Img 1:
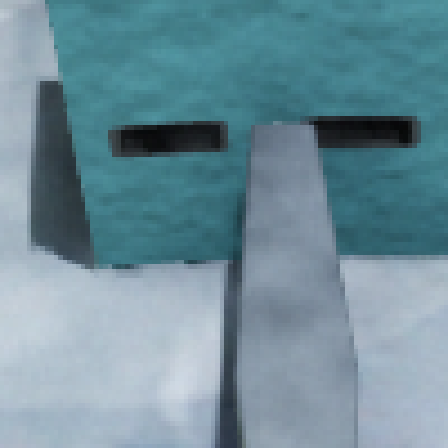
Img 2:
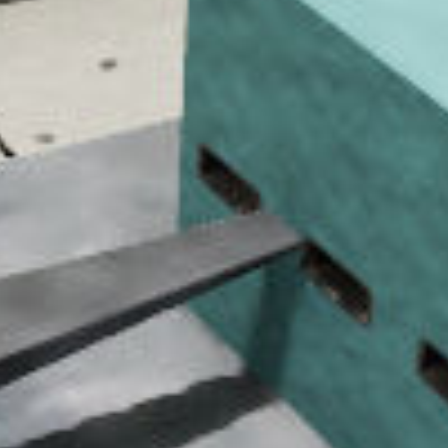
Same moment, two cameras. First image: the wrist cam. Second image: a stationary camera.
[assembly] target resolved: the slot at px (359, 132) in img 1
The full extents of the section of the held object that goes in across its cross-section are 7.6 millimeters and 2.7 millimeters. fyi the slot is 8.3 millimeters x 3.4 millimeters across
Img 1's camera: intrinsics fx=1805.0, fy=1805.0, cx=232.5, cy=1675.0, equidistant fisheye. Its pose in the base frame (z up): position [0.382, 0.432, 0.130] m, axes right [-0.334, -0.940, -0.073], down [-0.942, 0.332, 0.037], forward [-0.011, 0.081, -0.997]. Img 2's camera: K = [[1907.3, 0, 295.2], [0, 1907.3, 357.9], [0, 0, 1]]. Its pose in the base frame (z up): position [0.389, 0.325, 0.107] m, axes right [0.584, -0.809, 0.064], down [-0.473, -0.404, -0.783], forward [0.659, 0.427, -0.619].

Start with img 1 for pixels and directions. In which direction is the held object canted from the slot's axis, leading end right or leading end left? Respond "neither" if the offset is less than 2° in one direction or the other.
neither
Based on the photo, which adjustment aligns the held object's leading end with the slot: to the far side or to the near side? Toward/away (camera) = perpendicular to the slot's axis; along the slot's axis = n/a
Far side
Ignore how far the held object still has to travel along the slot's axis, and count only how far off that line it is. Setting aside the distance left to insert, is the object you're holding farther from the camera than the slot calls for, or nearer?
Nearer
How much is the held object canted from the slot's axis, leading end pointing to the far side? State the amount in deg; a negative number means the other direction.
0
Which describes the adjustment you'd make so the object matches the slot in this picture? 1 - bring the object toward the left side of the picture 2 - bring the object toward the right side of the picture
2
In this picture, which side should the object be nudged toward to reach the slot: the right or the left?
It should be nudged toward the right.
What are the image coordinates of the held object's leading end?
[282, 126]
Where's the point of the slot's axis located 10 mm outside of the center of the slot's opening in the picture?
[366, 211]
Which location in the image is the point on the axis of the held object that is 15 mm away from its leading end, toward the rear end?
[289, 247]
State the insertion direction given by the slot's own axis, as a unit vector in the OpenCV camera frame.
[-0.02, -1.00, -0.04]
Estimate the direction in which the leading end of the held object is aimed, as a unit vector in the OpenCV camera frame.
[-0.02, -1.00, -0.03]
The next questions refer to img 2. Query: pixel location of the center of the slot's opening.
[336, 281]
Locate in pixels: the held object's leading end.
[286, 227]
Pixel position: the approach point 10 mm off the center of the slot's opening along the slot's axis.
[232, 320]
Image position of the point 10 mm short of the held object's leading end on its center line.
[182, 264]
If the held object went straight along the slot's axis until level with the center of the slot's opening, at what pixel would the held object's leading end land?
[292, 225]
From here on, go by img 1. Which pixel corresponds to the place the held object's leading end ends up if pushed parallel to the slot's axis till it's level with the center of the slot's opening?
[282, 121]
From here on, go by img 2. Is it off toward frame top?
Yes
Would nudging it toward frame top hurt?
Yes
